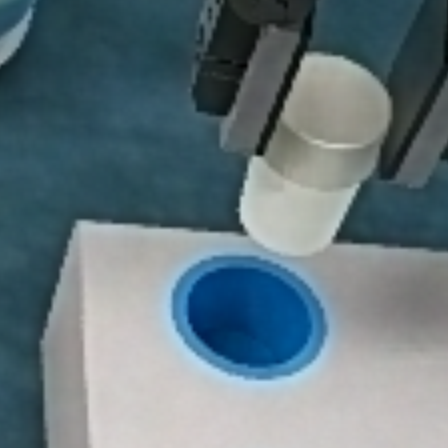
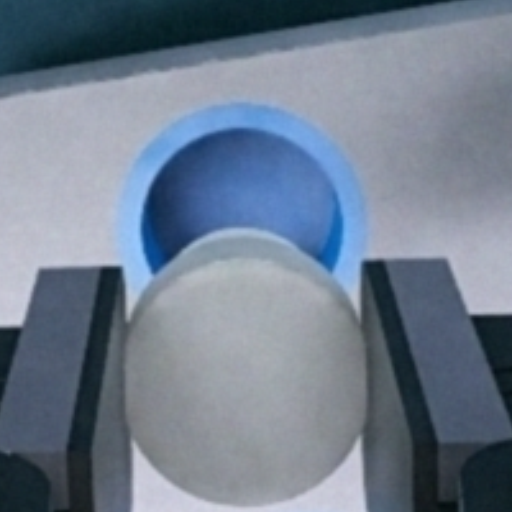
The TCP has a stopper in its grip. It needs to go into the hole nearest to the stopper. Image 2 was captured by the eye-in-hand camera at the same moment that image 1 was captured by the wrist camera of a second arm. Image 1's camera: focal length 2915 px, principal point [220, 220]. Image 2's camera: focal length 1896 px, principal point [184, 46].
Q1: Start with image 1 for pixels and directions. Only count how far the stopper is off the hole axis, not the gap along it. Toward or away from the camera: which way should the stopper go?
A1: Away from the camera
